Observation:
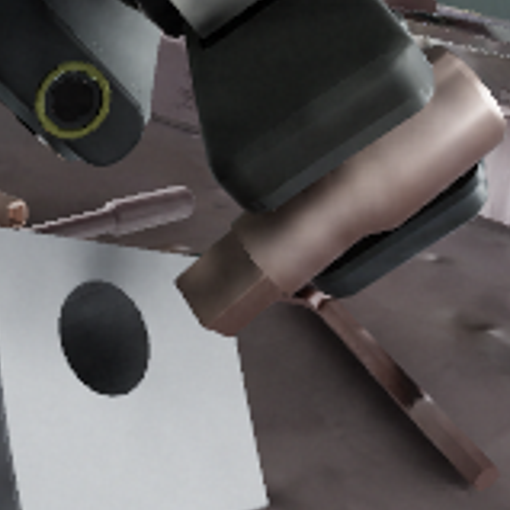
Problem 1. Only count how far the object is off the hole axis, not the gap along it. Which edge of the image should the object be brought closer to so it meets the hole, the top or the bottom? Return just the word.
top
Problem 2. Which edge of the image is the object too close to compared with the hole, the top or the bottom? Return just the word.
bottom
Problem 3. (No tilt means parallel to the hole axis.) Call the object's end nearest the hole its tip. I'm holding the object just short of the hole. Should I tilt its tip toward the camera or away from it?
Away from the camera.
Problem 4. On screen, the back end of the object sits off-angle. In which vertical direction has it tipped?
Up
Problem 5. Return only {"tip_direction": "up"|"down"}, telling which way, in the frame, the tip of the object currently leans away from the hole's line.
{"tip_direction": "down"}
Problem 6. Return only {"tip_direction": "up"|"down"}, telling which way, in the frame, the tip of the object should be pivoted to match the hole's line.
{"tip_direction": "up"}
